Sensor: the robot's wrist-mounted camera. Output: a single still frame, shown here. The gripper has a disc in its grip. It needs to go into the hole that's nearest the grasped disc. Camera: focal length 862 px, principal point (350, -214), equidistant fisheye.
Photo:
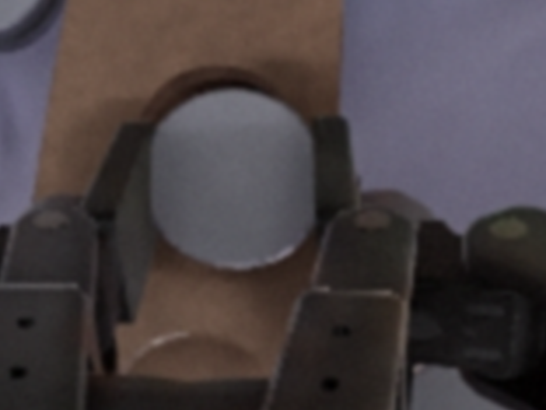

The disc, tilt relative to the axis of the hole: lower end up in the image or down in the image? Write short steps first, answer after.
Lower end at (240, 185)
10 mm back along its center line: (235, 180)
If it were straight, that would be at (235, 176)
The difference has a component of 3.7 px down in the image
At about 5.06 px/mm, that's 3.7 / 5.06 = 0.7 mm
Its tail end leans asin(0.7 / 10) = 4° that way, so its lower end points up in the image
Answer: up
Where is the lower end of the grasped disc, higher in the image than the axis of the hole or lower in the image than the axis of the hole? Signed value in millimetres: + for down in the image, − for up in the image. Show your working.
Lower end at (240, 185), hole at (216, 142)
Gap along the axis ≈ 4.4 mm
Pushed straight in, it lands at (242, 189)
Its miss has a component of 45.7 px down in the image
Scale that way ≈ 4.62 px/mm
Offset = 45.7 / 4.62 = 9.9 mm
Answer: 9.9
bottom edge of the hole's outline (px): (212, 223)
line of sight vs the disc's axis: 8°
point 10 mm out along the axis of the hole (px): (211, 131)
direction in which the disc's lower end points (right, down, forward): [-0.02, 0.54, 0.84]
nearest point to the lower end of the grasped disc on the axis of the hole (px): (214, 137)
